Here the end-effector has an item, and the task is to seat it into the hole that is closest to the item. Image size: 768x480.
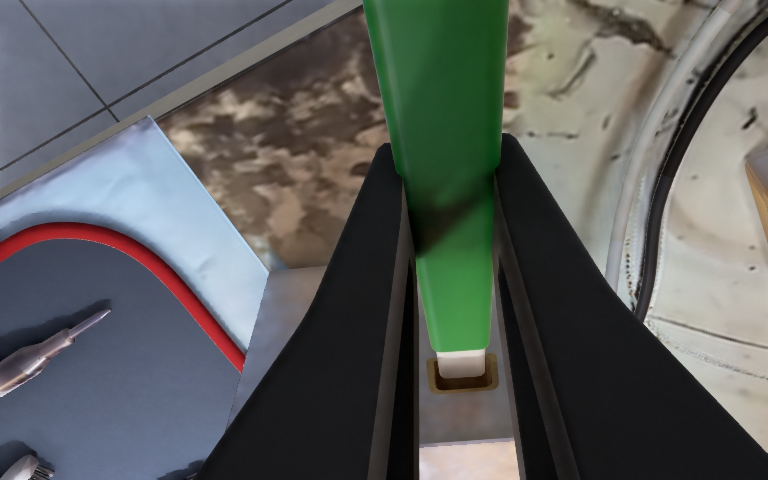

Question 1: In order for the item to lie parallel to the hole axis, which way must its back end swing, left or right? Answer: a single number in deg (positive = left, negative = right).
0
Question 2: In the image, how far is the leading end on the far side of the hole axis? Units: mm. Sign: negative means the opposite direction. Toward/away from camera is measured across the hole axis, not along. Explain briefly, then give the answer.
Leading end at [461, 363], hole at [462, 373]
Gap along the axis ≈ 2.8 mm
Pushed straight in, it lands at [462, 373]
Its miss has a component of 0.2 px farther from the camera
Scale that way ≈ 3.26 px/mm
Offset = 0.2 / 3.26 = 0.1 mm
Final answer: 0.1
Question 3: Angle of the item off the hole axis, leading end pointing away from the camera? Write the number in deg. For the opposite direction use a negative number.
27
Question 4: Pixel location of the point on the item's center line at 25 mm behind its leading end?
[457, 316]
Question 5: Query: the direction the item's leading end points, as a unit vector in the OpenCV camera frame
[0.12, 0.50, 0.86]
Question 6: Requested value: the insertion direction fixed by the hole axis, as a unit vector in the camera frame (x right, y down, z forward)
[0.13, 0.83, 0.54]
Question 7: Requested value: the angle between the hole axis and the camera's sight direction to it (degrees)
46
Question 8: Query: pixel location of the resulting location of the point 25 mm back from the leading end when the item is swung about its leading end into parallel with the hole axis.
[452, 269]
